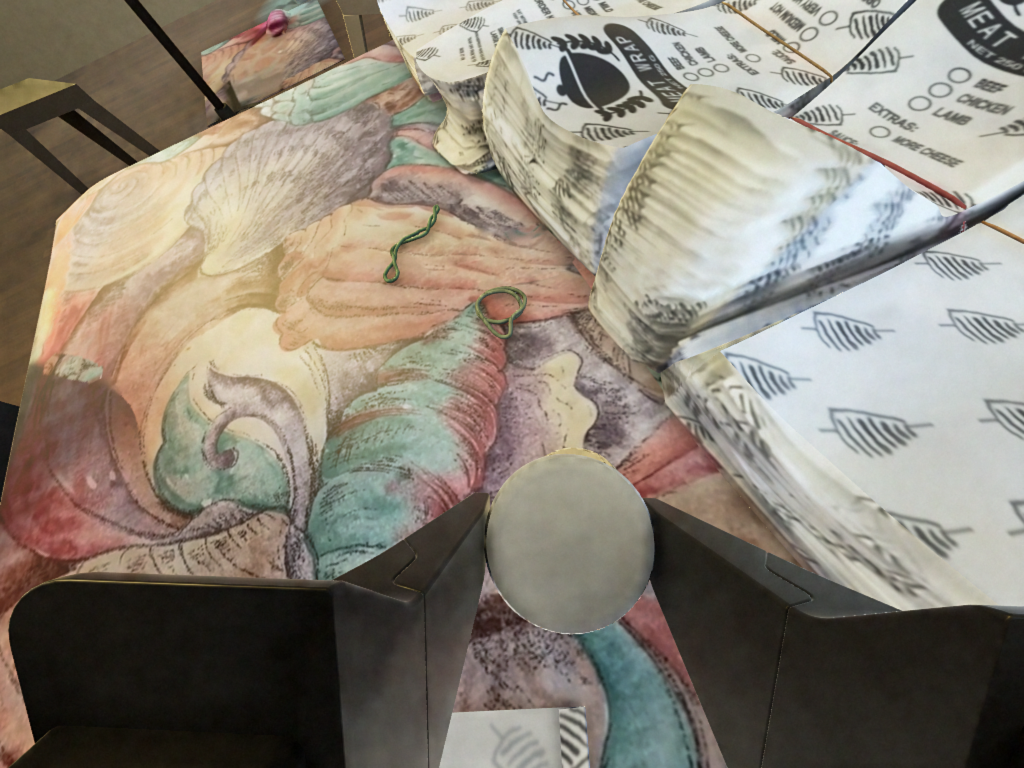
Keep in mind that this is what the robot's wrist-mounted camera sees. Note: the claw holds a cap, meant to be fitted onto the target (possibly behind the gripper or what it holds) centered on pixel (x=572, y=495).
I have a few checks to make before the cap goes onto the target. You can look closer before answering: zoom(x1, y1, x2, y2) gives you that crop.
zoom(420, 410, 750, 740)
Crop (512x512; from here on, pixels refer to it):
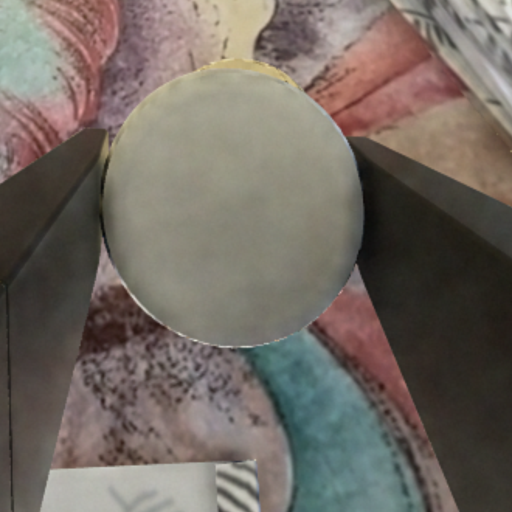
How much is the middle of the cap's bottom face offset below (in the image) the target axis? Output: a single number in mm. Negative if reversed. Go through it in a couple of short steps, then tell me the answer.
Bottom at (226, 193), target at (235, 132)
Gap along the axis ≈ 40.3 mm
Pushed straight on, it lands at (242, 207)
Its miss has a component of 74.5 px down in the image
Scale that way ≈ 4.73 px/mm
Offset = 74.5 / 4.73 = 15.8 mm
=> 15.8
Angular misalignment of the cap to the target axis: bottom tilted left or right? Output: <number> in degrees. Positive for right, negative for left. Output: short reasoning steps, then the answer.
Bottom at (226, 193)
10 mm back along its center line: (234, 208)
If it were straight, that would be at (220, 188)
The difference has a component of 12.1 px right
At about 6.98 px/mm, that's 12.1 / 6.98 = 1.7 mm
Its top leans asin(1.7 / 10) = 10° that way, so its bottom points left
=> -10
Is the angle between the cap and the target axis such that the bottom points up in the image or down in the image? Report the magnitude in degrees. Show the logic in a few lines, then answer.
Bottom at (226, 193)
10 mm back along its center line: (234, 208)
If it were straight, that would be at (220, 188)
The difference has a component of 19.6 px down in the image
At about 7.45 px/mm, that's 19.6 / 7.45 = 2.6 mm
Its top leans asin(2.6 / 10) = 15° that way, so its bottom points up in the image
=> Up, 15°
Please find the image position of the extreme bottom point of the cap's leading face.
(230, 328)
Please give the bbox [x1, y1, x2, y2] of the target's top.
[163, 60, 312, 212]
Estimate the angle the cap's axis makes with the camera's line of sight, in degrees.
13°
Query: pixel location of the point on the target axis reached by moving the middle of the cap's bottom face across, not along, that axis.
(219, 94)
